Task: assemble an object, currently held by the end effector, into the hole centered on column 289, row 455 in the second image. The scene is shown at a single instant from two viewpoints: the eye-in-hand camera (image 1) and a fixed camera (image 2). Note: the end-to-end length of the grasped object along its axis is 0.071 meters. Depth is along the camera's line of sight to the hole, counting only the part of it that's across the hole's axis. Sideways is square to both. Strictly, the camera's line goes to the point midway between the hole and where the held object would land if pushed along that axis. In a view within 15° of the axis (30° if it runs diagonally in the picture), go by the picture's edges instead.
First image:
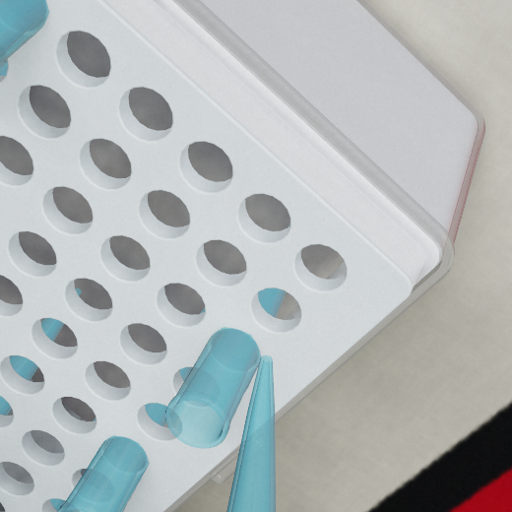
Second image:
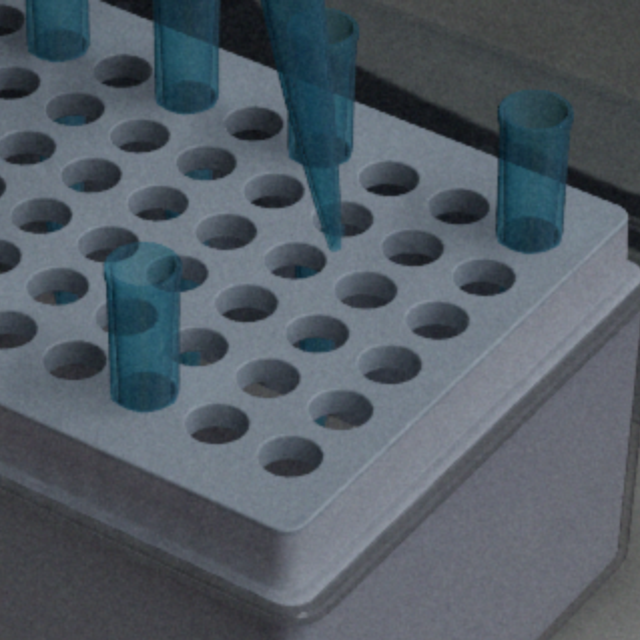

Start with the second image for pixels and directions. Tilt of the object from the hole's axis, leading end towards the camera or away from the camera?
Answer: away

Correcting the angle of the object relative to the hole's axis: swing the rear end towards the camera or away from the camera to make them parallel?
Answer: away

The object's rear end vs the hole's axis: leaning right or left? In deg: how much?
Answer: left, 7 deg

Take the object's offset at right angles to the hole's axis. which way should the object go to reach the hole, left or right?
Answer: left

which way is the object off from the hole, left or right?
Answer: right
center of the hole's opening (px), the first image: [319, 268]
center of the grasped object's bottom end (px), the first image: [266, 359]
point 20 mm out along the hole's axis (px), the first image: [284, 343]
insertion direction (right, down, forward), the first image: [0.21, -0.61, 0.76]
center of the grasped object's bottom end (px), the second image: [335, 246]
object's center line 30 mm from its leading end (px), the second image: [303, 65]
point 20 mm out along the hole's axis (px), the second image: [291, 321]
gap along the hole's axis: 31.0 mm
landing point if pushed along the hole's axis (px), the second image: [331, 457]
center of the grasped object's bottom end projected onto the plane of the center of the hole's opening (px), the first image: [325, 239]

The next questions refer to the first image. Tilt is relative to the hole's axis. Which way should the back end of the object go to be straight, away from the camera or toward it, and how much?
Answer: Toward the camera, 4 degrees.
